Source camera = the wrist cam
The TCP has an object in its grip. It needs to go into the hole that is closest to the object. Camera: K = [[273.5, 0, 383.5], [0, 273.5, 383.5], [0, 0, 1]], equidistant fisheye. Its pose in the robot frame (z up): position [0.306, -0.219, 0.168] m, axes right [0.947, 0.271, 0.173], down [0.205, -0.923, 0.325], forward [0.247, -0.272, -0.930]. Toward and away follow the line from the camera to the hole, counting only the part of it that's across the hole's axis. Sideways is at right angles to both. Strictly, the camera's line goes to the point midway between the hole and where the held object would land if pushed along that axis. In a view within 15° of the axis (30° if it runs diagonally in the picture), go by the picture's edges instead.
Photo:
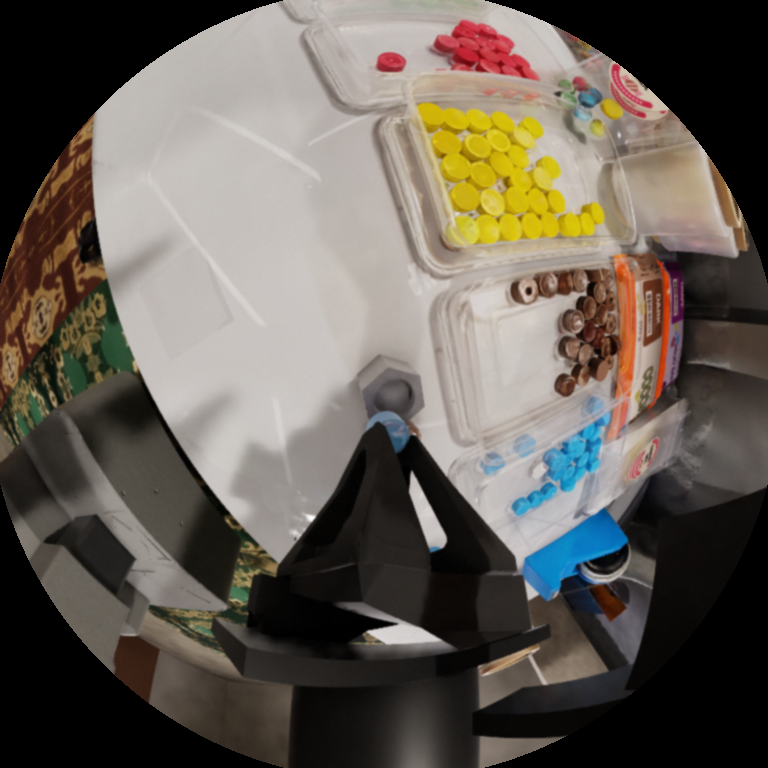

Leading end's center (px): x=384, y=428
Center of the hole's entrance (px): x=394, y=399
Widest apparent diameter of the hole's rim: 44 px
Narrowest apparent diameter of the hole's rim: 39 px
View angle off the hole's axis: 25 degrees
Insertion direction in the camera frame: [-0.17, -0.32, 0.93]
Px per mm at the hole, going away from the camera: 1.7
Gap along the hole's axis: 10 mm
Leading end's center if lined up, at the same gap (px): x=398, y=406
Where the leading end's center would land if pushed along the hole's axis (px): x=381, y=419

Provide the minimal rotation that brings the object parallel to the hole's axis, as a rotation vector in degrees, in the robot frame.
[3, -4, 0]

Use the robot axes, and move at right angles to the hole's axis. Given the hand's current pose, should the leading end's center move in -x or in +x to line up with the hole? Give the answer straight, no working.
+x

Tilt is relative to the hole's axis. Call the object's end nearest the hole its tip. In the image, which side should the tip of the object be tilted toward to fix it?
Right

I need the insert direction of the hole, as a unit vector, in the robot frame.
[0.00, 0.00, -1.00]

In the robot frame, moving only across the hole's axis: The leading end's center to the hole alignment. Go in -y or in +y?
+y

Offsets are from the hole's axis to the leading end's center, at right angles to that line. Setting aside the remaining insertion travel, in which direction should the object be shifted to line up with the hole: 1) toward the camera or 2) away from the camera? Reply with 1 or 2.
1

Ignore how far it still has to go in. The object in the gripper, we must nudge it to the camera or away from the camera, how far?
To the camera, 8 mm.
